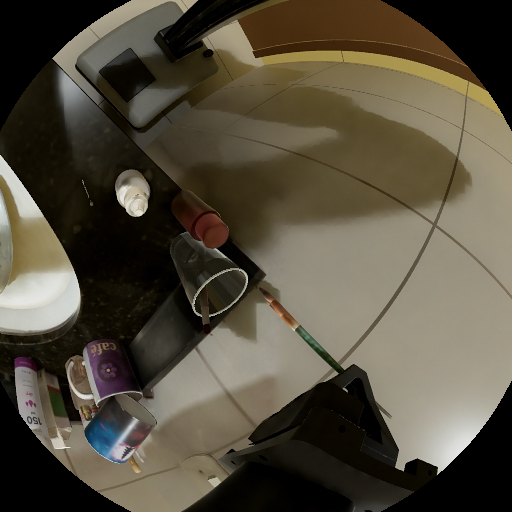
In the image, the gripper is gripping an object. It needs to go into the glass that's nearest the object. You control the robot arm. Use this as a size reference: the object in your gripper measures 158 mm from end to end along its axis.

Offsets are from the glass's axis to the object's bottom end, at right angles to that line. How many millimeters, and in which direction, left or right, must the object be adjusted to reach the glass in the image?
32.0 mm, left

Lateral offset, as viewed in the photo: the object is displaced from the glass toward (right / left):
Right

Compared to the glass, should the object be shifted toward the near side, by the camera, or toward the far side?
Toward the far side, 13.6 mm.

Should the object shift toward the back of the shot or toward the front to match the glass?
Toward the back

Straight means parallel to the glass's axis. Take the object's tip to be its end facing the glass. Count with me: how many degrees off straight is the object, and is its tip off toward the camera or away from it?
5.1 degrees, away from the camera.

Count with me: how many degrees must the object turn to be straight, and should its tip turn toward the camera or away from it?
5.1 degrees, toward the camera.

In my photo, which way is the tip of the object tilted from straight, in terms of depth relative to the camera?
Away from the camera
